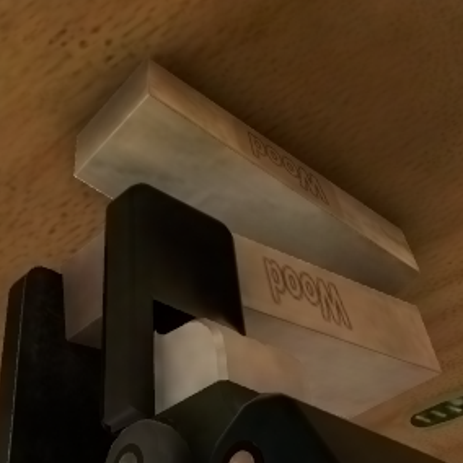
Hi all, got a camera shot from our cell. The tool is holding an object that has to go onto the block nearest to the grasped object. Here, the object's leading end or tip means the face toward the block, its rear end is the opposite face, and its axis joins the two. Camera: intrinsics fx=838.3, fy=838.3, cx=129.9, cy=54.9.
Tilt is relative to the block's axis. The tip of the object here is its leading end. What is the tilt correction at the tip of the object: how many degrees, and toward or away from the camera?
18° away from the camera
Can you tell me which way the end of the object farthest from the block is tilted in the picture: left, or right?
Right
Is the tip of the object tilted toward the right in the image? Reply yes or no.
no
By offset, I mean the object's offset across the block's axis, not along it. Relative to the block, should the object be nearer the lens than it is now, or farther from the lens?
Nearer
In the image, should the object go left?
No
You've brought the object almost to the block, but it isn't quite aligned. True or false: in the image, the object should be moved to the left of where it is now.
False
